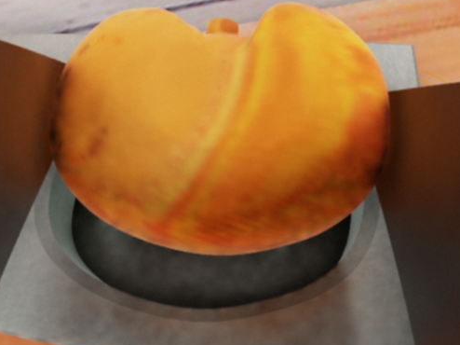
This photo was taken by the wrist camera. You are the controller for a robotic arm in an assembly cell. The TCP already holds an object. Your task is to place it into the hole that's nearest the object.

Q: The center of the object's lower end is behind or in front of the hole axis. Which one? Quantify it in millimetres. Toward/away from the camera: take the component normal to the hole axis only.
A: behind, 7 mm

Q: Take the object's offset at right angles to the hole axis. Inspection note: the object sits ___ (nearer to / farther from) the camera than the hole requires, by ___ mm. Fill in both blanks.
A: Farther from, 7 mm

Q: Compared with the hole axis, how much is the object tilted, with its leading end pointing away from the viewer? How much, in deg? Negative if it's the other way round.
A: 15

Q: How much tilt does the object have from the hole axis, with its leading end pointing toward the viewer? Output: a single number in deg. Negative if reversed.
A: -15

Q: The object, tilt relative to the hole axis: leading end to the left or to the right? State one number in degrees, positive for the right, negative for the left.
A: -3
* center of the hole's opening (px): (203, 185)
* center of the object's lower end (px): (220, 133)
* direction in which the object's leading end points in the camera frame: [-0.02, 0.28, 0.96]
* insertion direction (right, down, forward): [0.09, 0.50, 0.86]
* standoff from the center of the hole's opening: 9 mm
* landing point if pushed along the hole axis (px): (222, 151)
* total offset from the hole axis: 9 mm
